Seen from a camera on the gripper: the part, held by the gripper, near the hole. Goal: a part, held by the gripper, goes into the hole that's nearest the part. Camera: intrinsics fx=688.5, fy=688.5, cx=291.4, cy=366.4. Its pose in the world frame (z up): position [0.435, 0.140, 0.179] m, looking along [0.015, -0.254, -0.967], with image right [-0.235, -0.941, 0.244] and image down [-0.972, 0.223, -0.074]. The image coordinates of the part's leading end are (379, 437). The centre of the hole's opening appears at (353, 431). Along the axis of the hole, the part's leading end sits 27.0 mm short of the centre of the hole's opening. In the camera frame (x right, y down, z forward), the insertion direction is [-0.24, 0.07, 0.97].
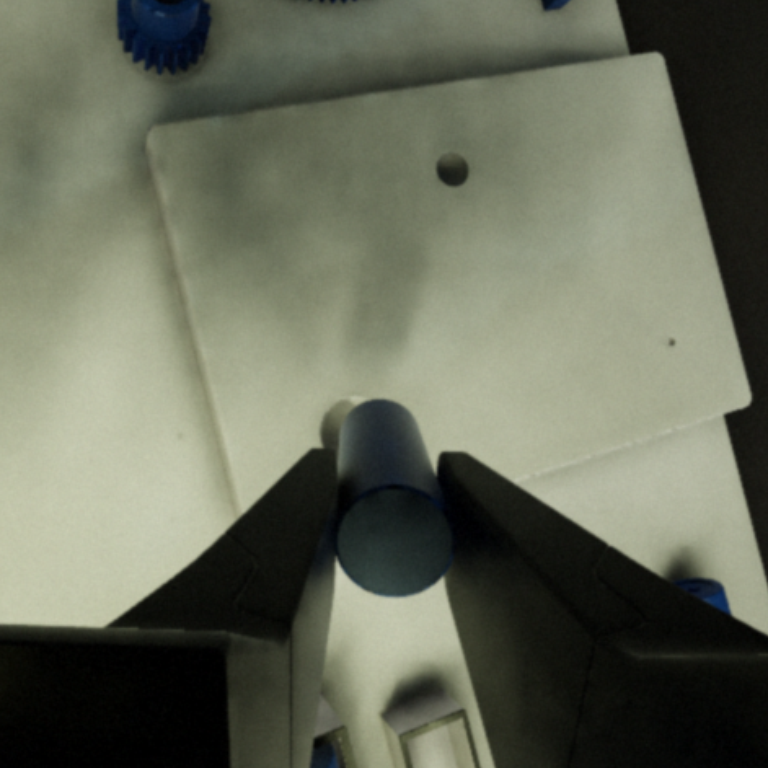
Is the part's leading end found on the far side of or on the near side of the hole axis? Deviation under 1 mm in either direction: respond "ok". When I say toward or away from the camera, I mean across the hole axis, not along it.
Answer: Near side
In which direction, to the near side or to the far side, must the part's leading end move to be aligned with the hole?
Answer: Far side
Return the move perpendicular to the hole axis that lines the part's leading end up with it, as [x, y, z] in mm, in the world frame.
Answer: [-0.3, -4.0, 0.0]
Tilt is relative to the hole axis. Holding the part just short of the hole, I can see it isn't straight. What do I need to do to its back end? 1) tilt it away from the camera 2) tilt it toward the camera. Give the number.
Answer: 1
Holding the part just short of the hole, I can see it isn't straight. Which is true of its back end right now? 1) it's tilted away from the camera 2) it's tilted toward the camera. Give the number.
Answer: 2
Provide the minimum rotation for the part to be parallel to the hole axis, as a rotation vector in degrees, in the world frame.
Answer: [22, 10, 0]
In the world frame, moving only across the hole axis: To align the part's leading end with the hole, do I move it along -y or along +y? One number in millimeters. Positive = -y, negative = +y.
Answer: +4
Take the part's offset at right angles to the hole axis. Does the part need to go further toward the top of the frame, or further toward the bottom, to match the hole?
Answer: Further toward the top
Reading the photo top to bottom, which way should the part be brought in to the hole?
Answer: Toward the top
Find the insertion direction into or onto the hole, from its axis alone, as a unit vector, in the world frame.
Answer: [0.00, 0.00, -1.00]
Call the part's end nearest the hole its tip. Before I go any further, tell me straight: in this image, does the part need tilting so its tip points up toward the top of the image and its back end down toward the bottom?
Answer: No
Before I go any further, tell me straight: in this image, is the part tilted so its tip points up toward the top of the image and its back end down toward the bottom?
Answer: Yes
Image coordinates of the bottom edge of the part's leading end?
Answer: (377, 475)
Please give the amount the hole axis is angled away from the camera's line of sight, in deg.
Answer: 19
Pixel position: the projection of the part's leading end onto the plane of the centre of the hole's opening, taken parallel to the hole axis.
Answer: (338, 434)
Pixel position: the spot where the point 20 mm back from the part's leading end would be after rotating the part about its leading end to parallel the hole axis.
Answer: (421, 440)
